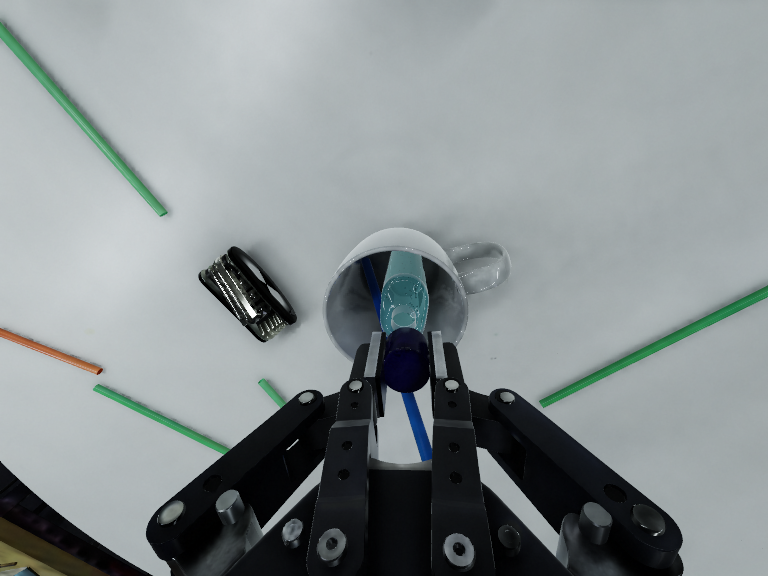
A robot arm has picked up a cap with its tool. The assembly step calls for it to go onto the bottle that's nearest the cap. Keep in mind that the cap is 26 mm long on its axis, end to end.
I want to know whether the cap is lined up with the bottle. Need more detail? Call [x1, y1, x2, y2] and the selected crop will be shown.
[350, 260, 490, 400]
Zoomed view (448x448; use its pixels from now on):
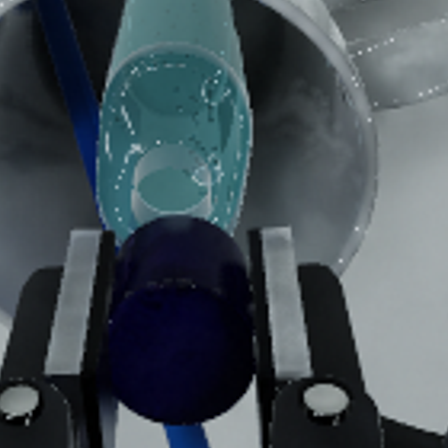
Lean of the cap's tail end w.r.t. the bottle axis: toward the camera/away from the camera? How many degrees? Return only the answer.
6.7° toward
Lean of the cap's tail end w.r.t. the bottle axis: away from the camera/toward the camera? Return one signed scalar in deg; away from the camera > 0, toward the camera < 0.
-6.7
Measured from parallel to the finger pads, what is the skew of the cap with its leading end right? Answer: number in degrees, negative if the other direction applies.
0.0
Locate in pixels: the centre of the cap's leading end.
(180, 276)
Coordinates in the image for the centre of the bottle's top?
(174, 180)
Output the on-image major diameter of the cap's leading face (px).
134
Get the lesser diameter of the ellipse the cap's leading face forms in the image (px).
122
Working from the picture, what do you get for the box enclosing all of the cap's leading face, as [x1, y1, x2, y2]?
[113, 214, 247, 336]
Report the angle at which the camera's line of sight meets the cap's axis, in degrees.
25.7
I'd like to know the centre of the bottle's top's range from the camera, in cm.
20.4 cm
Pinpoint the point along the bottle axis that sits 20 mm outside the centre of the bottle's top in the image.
(172, 230)
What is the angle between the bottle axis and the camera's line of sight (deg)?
27.1
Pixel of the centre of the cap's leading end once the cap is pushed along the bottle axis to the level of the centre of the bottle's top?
(182, 182)
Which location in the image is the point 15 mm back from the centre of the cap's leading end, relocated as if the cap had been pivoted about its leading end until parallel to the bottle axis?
(179, 329)
